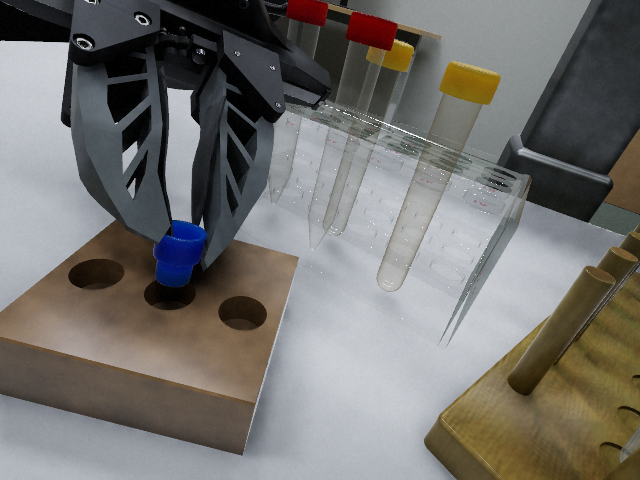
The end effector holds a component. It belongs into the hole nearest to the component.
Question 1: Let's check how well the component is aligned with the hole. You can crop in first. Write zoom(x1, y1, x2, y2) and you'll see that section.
zoom(90, 190, 220, 320)
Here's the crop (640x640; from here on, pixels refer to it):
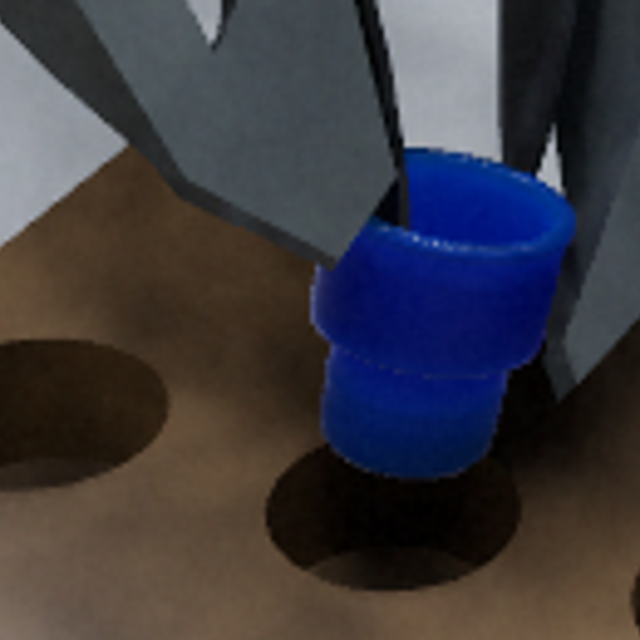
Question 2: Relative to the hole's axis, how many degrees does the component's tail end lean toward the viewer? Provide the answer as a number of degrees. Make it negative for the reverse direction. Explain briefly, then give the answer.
If it were straight, the component would be seen about 50° from end-on
It's seen about 59° from end-on
Its tail end leans 59 - 50 = 9° away from the viewer, so its lower end points toward the viewer
Final answer: -9
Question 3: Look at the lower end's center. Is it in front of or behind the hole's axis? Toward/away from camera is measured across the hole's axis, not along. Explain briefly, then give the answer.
Lower end at (404, 443), hole at (396, 507)
Gap along the axis ≈ 4.6 mm
Pushed straight in, it lands at (401, 491)
Its miss has a component of 15.8 px away from the viewer
Scale that way ≈ 9.25 px/mm
Offset = 15.8 / 9.25 = 1.7 mm
Final answer: behind
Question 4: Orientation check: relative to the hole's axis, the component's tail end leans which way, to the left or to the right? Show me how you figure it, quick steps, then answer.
Lower end at (404, 443)
10 mm back along its center line: (429, 321)
If it were straight, that would be at (410, 331)
The difference has a component of 18.4 px to the right
At about 15.36 px/mm, that's 18.4 / 15.36 = 1.2 mm
Its tail end leans asin(1.2 / 10) = 7° that way, so its lower end points to the left
Final answer: right
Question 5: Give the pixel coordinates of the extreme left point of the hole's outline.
(265, 507)
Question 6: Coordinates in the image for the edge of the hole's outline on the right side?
(521, 507)
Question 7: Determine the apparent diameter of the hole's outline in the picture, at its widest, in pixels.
255
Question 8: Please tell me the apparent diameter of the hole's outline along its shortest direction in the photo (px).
160
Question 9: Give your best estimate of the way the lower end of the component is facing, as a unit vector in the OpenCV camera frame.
[-0.30, 0.89, 0.34]
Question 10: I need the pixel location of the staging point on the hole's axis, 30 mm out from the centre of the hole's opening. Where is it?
(413, 155)
